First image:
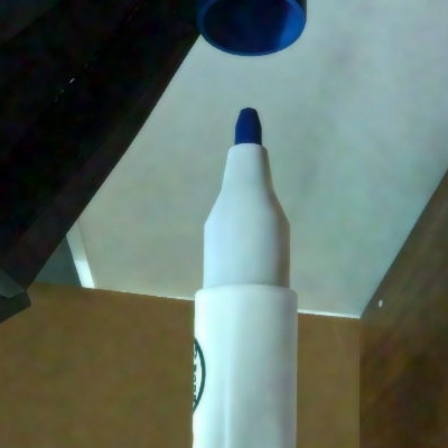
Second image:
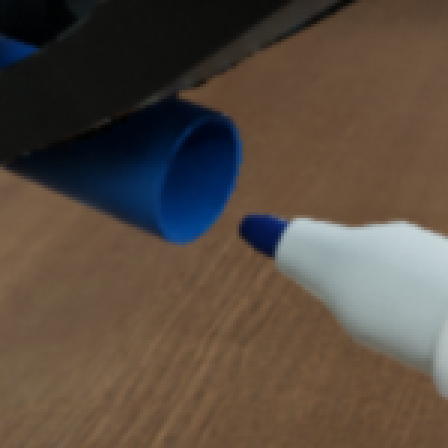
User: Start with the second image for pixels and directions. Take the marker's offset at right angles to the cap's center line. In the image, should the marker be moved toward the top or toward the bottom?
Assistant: Top

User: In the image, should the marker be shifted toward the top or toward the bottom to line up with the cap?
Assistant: Toward the top

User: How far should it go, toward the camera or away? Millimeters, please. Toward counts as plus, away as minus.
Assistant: -4 mm

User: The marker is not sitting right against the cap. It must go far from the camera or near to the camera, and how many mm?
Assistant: Far from the camera, by 4 mm.

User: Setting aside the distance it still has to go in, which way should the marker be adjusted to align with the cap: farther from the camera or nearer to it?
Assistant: Farther
